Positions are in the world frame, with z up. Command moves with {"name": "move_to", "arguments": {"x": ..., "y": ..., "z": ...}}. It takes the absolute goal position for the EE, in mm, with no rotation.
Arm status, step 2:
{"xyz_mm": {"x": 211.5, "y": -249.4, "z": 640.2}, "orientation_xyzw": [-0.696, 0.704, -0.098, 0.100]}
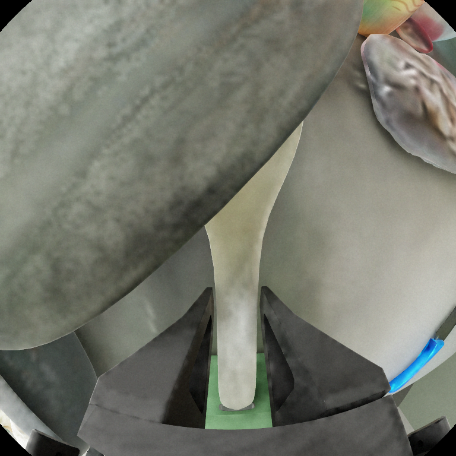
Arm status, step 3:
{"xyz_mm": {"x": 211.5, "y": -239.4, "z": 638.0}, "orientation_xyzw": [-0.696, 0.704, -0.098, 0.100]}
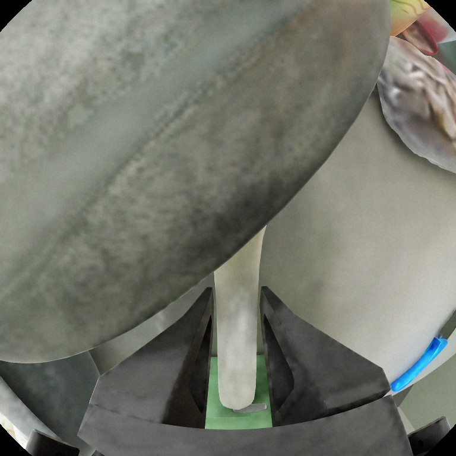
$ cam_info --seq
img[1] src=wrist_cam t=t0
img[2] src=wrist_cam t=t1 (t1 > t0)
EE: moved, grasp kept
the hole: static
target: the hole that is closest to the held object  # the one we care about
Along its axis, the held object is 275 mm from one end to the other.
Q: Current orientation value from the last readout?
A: [-0.696, 0.704, -0.098, 0.100]
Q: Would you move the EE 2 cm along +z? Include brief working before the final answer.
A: Now at {"x": 211.5, "y": -239.4, "z": 638.0}
Move by {"x": 0.0, "y": 0.0, "z": 20.0}
x: 211.5 + 0.0 = 211.5
y: -239.4 + 0.0 = -239.4
z: 638.0 + 20.0 = 658.0
Answer: {"name": "move_to", "arguments": {"x": 211.5, "y": -239.4, "z": 658.0}}
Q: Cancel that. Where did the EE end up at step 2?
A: {"x": 211.5, "y": -249.4, "z": 640.2}
